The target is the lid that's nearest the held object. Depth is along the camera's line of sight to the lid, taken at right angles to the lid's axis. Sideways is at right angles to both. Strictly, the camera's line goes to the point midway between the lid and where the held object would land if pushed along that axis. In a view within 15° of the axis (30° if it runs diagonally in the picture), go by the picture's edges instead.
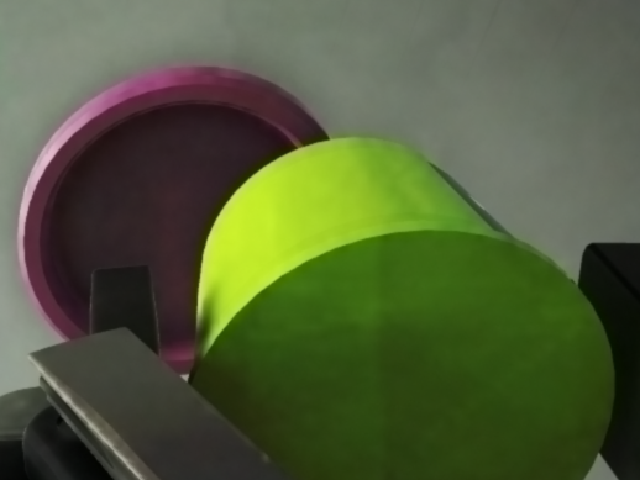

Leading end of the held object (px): [334, 261]
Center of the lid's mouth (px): [183, 236]
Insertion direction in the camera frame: [0.00, -0.50, 0.87]
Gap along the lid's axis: 1.67 cm
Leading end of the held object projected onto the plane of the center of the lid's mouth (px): [315, 216]
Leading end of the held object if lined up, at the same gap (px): [192, 281]
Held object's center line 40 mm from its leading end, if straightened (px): [395, 400]

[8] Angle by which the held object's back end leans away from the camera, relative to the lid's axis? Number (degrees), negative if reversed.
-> -2

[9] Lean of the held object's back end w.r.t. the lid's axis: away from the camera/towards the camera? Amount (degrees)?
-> Towards, 2 degrees
